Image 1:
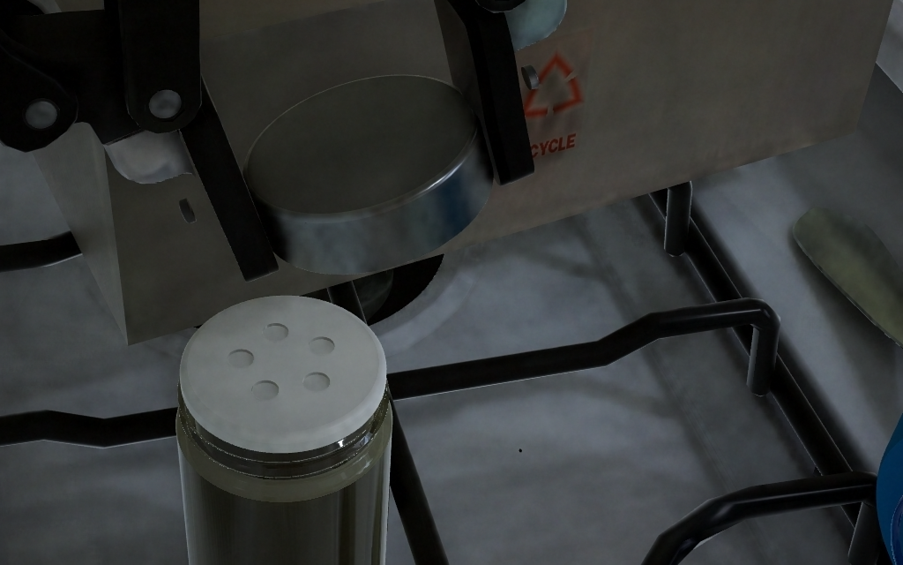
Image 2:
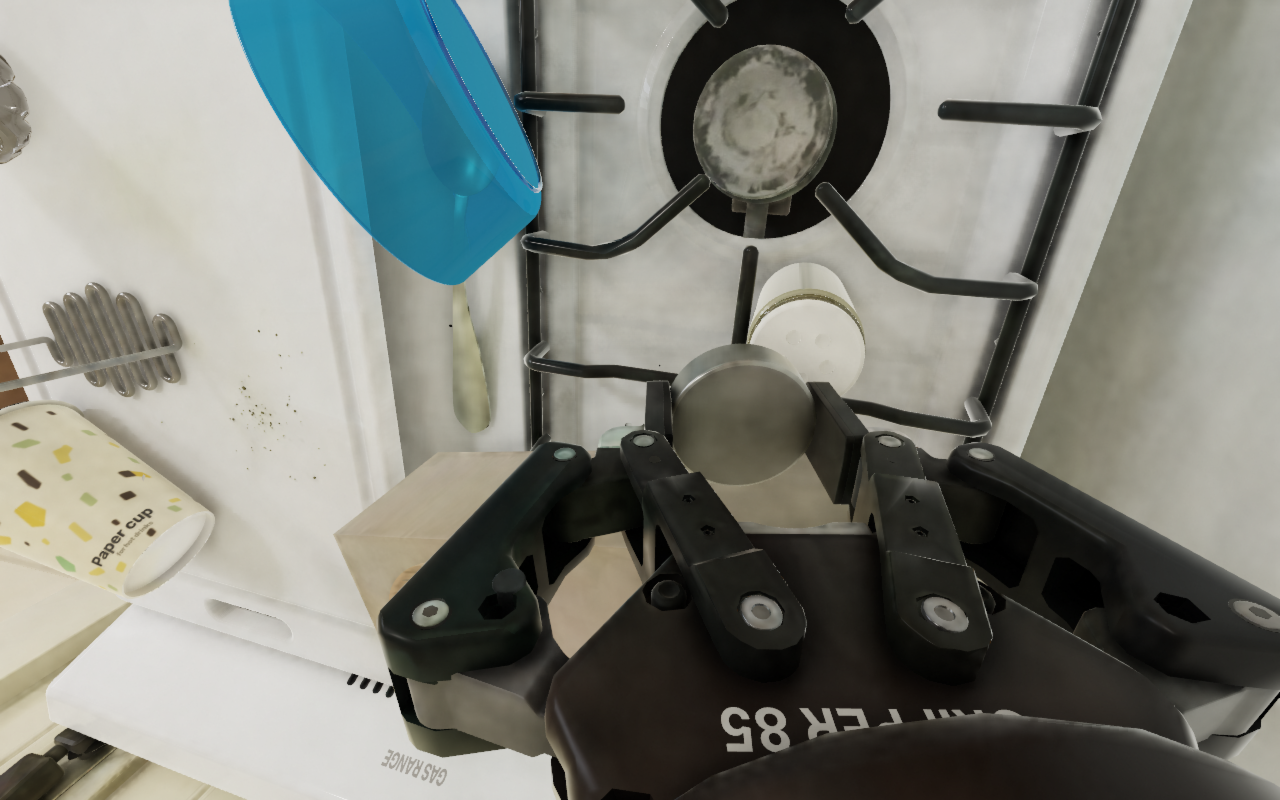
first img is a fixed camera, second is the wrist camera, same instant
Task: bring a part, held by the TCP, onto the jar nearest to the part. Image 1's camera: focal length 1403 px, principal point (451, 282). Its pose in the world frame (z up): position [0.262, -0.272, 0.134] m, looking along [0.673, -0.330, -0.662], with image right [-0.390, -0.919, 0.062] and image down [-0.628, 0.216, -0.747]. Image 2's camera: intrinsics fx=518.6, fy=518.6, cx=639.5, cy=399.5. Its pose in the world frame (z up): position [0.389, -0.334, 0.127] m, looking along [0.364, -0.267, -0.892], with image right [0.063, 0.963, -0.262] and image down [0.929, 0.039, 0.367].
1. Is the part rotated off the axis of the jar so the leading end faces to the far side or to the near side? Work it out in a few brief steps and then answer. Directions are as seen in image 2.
Leading end at (735, 407)
10 mm back along its center line: (740, 423)
If it were straight, that would be at (732, 419)
The difference has a component of 3.6 px to the far side
At about 3.0 px/mm, that's 3.6 / 3.0 = 1.2 mm
Its back end leans asin(1.2 / 10) = 7° that way, so its leading end points to the near side
=> Near side

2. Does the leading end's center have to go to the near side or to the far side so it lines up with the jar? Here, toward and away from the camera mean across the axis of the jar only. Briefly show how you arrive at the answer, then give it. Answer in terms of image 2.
Image 2: leading end at (735, 407), jar at (804, 357)
Image 1: leading end at (377, 197), jar at (283, 361)
Let g be the gap along the axis, d the offset away from image 2's camera, and s the offset to the right in image 2
s ≈ -20.9 mm
In image 2 it looks 13.8 mm out along the axis: 0.29 g + 0.94 d + 0.18 s = 13.8
In image 1 it looks 29.9 mm out along the axis: 0.71 g + 0.69 d - 0.16 s = 29.9
Solving: g = 27.5 mm, d = 10.2 mm
=> Near side

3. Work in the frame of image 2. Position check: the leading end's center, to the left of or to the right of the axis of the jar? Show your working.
Leading end at (735, 407), jar at (804, 357)
Gap along the axis ≈ 28.0 mm
Pushed straight on, it lands at (742, 378)
Its miss has a component of 59.7 px left
Scale that way ≈ 2.85 px/mm
Offset = 59.7 / 2.85 = 20.9 mm
=> Left

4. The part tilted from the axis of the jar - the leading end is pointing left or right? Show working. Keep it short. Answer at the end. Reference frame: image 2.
Leading end at (735, 407)
10 mm back along its center line: (740, 423)
If it were straight, that would be at (732, 419)
The difference has a component of 8.5 px right
At about 3.34 px/mm, that's 8.5 / 3.34 = 2.5 mm
Its back end leans asin(2.5 / 10) = 14° that way, so its leading end points left
=> Left
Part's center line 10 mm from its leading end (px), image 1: (363, 154)
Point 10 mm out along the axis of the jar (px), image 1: (282, 323)
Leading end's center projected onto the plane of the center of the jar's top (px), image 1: (373, 308)
